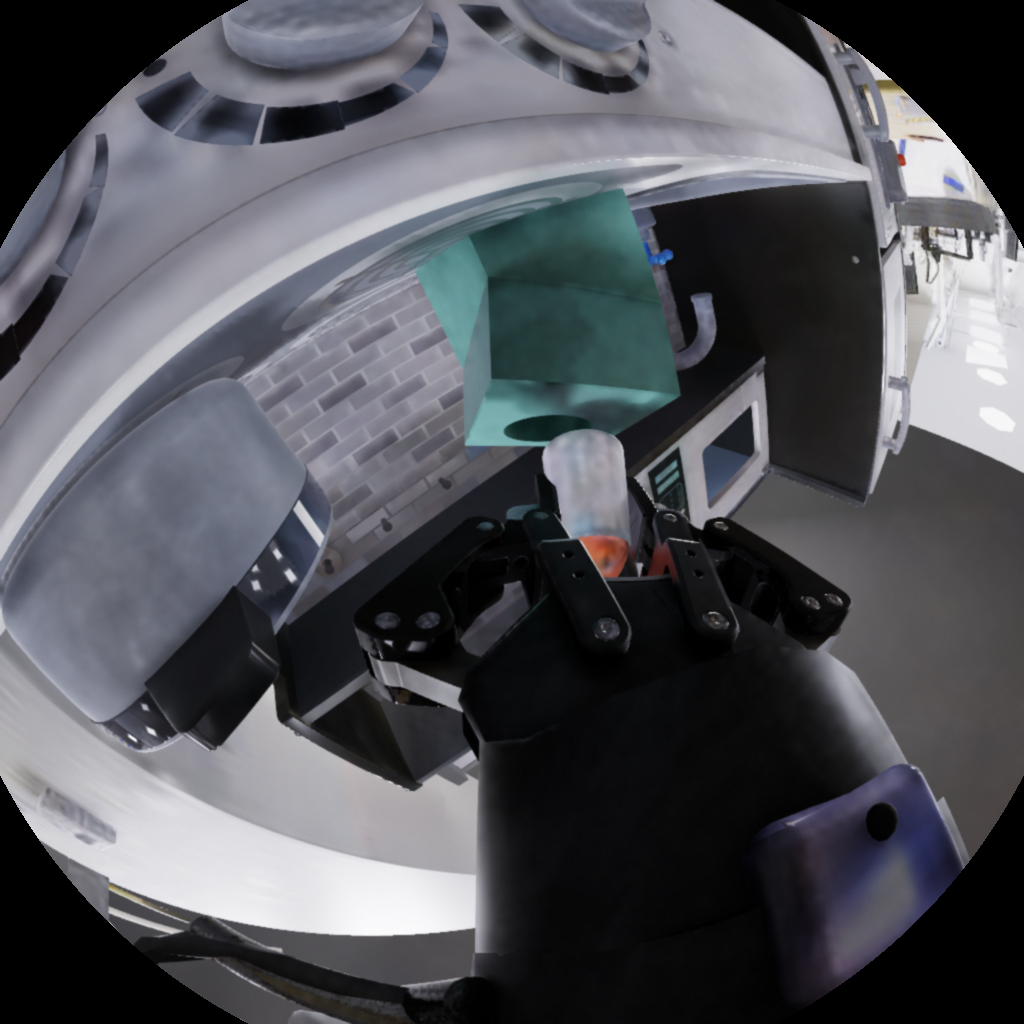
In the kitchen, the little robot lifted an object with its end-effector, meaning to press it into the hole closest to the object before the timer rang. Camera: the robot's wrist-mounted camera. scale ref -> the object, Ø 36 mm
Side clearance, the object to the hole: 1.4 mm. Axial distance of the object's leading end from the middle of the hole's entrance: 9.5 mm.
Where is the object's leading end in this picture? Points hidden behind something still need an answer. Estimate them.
(582, 451)
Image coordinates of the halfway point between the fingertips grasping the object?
(582, 495)
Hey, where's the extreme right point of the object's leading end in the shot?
(622, 448)
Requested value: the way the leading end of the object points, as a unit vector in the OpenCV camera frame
[0.00, -0.91, 0.42]
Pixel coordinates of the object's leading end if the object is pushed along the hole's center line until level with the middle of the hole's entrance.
(580, 430)
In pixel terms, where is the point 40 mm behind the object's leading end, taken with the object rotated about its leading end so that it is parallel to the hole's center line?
(589, 541)
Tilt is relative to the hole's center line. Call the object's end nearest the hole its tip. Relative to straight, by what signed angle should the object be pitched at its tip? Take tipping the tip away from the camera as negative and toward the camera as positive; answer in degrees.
+20°
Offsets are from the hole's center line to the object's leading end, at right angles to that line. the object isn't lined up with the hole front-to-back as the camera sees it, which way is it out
back, away from the camera
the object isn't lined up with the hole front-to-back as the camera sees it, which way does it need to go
forward, toward the camera
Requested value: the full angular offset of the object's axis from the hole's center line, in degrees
20 deg
